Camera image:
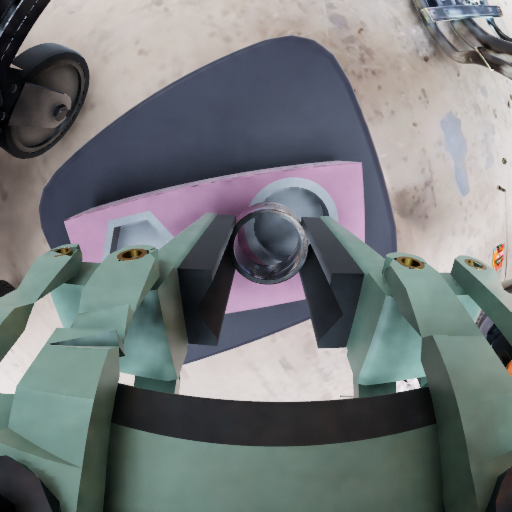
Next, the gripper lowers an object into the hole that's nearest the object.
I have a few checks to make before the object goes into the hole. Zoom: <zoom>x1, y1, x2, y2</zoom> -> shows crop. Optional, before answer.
<zoom>150, 90, 390, 330</zoom>
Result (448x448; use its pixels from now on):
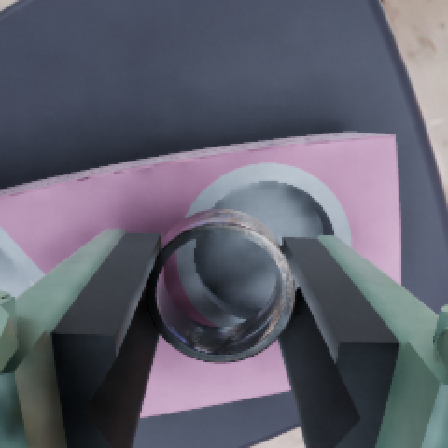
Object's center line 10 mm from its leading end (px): [220, 289]
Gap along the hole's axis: 3.8 mm
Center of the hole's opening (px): [267, 254]
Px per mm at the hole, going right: 4.2
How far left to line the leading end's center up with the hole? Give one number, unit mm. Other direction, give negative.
-11.4
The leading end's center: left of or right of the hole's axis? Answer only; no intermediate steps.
Left
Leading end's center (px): [220, 274]
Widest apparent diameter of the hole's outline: 145 px
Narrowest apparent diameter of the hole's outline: 136 px
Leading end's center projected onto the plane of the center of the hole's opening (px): [218, 269]
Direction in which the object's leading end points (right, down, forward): [0.04, -0.37, 0.93]
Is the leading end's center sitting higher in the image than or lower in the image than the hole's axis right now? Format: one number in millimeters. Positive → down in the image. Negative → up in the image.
3.5
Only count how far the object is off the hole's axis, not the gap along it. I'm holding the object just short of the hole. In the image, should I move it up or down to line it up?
up
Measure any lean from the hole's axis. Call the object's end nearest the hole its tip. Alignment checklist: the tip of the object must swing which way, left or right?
left
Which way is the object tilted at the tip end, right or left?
Right
